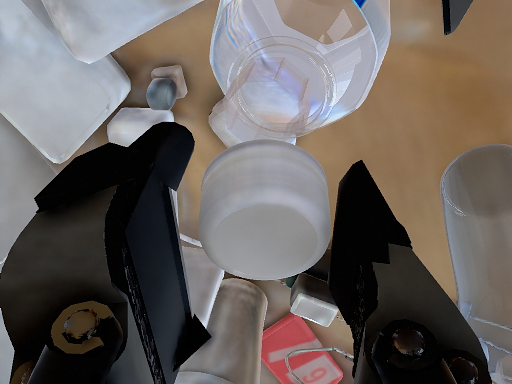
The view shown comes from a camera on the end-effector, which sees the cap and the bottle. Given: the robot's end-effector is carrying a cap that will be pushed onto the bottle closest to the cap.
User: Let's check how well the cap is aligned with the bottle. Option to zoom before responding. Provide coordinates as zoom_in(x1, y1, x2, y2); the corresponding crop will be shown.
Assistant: zoom_in(140, 40, 390, 290)
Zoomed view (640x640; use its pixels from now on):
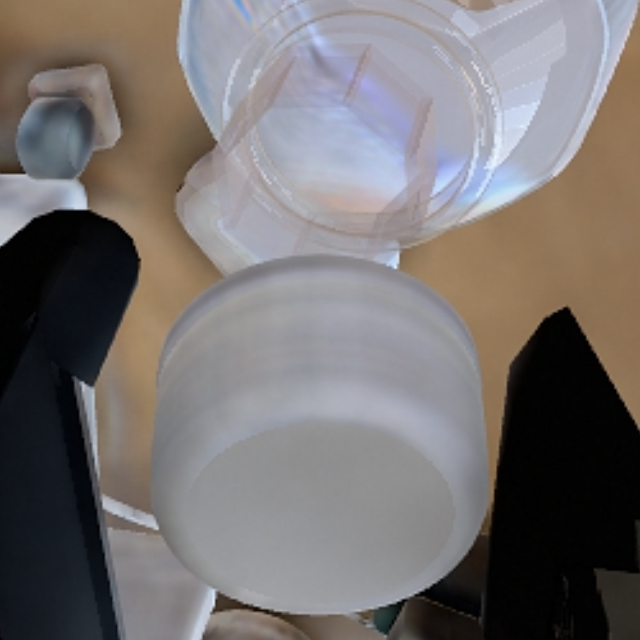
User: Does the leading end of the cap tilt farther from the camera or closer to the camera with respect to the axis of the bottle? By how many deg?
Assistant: closer, 3°
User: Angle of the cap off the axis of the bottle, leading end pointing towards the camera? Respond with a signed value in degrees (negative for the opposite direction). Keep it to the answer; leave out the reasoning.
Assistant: 3
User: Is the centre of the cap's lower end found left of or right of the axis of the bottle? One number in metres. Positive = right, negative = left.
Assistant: 0.0066
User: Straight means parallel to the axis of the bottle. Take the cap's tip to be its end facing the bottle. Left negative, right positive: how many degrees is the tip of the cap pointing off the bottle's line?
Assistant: -13°
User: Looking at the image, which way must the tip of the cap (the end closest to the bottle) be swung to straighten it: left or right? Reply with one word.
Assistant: right
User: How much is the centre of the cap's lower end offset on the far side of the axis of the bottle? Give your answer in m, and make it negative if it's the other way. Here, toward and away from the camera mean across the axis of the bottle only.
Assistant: 0.0007
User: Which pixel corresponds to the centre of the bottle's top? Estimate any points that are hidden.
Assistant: (316, 192)
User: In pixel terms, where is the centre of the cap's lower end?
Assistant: (318, 378)
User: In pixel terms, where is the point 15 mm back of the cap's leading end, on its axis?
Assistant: (319, 497)
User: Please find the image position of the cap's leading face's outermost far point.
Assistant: (275, 483)
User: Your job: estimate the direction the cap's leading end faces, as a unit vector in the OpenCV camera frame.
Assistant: [0.00, -0.68, 0.73]
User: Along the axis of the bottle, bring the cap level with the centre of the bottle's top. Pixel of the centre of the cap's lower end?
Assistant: (370, 217)
